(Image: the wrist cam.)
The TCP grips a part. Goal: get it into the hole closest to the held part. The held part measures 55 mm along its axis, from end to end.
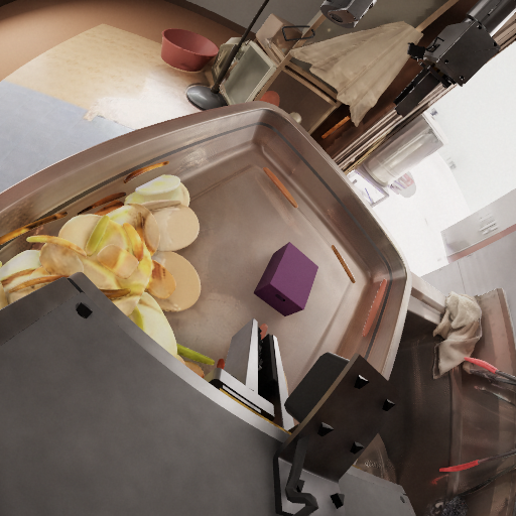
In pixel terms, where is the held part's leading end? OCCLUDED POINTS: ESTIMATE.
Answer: (265, 324)

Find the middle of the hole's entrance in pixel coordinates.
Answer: (280, 297)

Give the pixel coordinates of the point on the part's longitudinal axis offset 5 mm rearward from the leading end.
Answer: (262, 330)

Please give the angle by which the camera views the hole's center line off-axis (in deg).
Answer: 57

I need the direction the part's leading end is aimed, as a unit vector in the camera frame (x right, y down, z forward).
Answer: [0.43, -0.66, 0.61]

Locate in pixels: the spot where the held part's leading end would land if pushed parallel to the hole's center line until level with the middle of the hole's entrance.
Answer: (276, 300)

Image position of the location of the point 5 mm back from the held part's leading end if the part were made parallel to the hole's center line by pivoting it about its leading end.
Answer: (263, 330)

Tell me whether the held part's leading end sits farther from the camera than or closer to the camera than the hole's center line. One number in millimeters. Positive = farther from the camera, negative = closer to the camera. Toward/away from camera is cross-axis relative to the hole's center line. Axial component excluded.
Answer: 4.9

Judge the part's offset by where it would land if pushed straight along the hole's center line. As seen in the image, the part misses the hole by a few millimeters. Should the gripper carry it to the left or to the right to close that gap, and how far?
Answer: To the right, 1.8 mm
